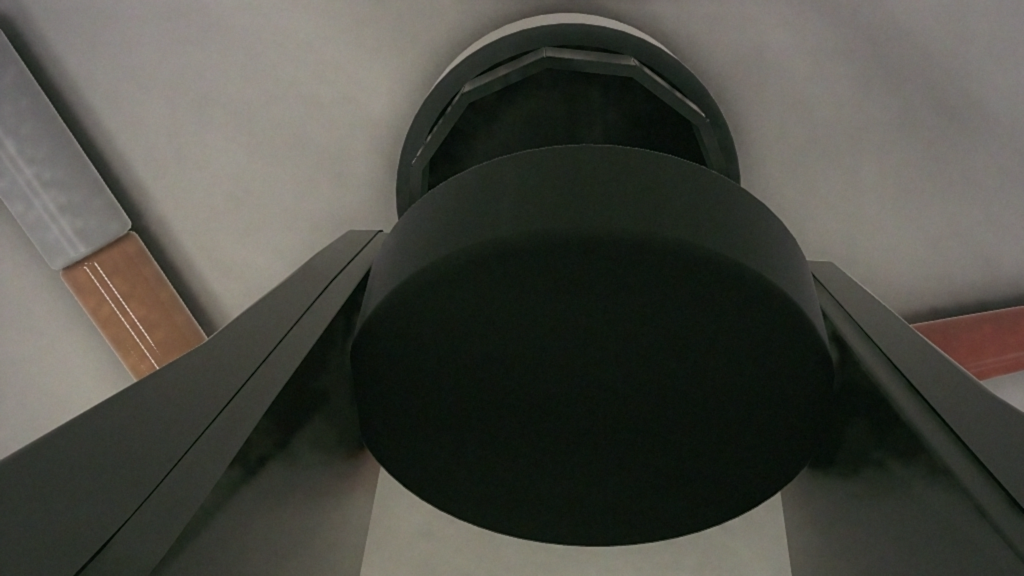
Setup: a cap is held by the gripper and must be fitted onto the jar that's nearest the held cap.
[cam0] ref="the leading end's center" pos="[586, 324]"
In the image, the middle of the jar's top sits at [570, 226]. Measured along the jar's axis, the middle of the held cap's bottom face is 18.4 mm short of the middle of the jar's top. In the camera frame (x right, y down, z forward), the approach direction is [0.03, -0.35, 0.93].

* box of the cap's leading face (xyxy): [368, 140, 813, 457]
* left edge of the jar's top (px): [406, 246]
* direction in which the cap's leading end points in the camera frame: [0.07, -0.69, 0.72]
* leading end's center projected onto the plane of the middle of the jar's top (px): [579, 267]

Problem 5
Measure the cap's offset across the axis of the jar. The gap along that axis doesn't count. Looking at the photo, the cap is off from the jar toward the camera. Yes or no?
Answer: No

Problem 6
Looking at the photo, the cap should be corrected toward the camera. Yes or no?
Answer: Yes

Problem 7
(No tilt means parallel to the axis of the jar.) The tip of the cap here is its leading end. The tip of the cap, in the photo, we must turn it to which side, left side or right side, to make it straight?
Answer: left

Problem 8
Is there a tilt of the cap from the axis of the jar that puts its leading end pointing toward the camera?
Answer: yes

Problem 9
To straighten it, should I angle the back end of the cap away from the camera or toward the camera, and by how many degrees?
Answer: Toward the camera, 22.2 degrees

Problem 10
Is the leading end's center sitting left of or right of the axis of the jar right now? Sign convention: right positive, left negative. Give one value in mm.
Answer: 1

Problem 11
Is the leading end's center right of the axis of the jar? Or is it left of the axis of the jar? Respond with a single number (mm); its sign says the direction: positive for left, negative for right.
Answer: -1
